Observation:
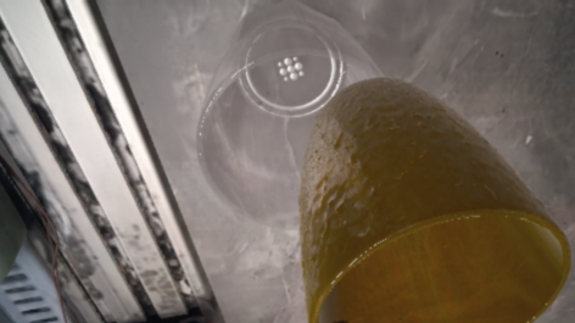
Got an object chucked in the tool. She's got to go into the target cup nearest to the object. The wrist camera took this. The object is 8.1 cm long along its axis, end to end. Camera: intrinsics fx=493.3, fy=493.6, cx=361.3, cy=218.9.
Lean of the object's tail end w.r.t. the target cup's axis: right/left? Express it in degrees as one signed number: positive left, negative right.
-1
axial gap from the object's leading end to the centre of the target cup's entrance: 6.9 mm
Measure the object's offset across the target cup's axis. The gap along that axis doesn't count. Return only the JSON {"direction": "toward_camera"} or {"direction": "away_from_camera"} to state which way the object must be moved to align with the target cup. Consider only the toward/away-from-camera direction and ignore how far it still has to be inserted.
{"direction": "away_from_camera"}
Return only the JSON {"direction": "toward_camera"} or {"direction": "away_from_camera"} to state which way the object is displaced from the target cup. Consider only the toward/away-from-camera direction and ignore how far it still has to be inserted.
{"direction": "toward_camera"}
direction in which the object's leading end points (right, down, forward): [-0.22, -0.70, 0.68]
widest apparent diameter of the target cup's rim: 198 px
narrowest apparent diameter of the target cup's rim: 170 px
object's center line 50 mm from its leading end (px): (411, 226)
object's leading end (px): (373, 133)
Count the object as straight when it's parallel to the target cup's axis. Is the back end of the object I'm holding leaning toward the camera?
No.
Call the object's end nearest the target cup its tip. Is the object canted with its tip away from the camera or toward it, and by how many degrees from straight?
Tip toward the camera, 6°
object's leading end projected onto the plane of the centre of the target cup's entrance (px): (370, 124)
